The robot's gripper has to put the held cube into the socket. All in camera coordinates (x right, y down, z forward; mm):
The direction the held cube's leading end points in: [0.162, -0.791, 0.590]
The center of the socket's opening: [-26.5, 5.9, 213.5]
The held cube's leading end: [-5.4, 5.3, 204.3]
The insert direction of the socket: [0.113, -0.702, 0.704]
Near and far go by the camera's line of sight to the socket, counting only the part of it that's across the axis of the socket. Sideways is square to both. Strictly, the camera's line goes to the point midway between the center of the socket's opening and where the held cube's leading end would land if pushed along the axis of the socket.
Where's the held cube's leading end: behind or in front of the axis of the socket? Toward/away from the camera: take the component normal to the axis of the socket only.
in front
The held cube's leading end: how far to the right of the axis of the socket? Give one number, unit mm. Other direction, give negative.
19.8
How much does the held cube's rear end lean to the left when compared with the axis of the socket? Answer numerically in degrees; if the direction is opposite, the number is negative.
1
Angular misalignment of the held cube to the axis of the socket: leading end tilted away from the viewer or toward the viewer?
toward
